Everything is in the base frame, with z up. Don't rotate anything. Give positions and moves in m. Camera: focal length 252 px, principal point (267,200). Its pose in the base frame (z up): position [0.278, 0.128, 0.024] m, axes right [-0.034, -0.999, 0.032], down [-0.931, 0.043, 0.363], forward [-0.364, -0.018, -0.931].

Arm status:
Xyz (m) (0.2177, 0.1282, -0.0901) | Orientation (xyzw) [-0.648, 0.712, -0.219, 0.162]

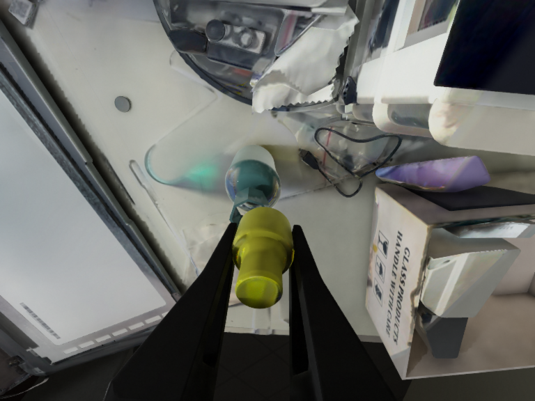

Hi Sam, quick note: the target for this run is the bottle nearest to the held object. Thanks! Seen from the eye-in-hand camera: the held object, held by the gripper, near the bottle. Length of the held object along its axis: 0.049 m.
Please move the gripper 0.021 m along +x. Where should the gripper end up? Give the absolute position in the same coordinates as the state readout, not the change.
(0.2387, 0.1282, -0.0901)
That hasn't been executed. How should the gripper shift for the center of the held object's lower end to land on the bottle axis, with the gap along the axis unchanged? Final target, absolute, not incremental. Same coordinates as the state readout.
(0.2193, 0.1366, -0.0901)
